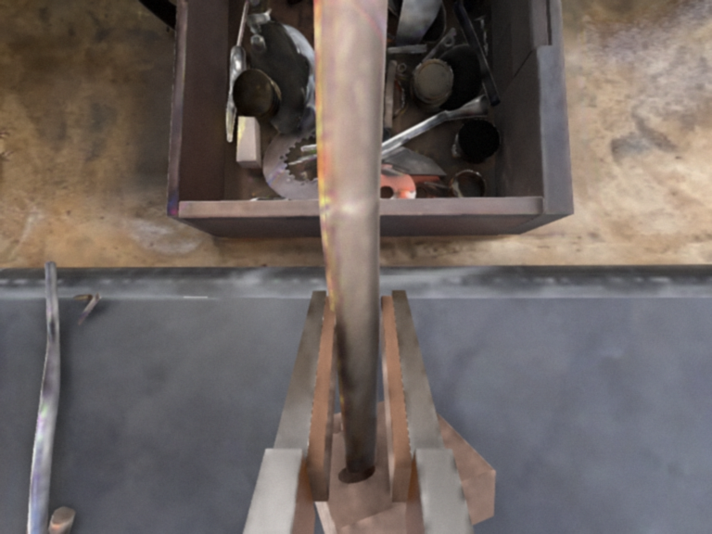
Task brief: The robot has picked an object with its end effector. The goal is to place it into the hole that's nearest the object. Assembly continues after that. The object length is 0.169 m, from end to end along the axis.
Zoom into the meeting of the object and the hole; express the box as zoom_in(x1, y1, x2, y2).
zoom_in(270, 340, 420, 490)
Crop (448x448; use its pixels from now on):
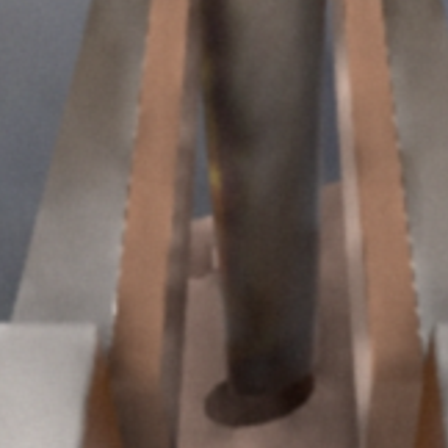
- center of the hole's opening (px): (259, 394)
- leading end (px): (272, 376)
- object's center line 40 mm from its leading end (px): (268, 96)
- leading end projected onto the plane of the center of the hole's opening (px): (273, 397)
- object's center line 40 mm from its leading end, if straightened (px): (255, 55)

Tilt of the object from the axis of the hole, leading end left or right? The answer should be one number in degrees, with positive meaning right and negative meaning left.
-1

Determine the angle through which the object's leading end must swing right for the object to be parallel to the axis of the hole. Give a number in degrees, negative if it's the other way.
+1

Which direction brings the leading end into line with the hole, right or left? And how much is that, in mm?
left, 2 mm

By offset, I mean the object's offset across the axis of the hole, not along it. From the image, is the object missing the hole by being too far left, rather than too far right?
No

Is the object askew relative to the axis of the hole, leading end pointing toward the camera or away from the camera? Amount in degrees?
away, 11°

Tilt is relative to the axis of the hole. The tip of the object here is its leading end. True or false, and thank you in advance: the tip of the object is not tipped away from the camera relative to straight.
False

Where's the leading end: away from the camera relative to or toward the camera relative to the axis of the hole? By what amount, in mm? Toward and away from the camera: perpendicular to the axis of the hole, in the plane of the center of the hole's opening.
toward, 1 mm
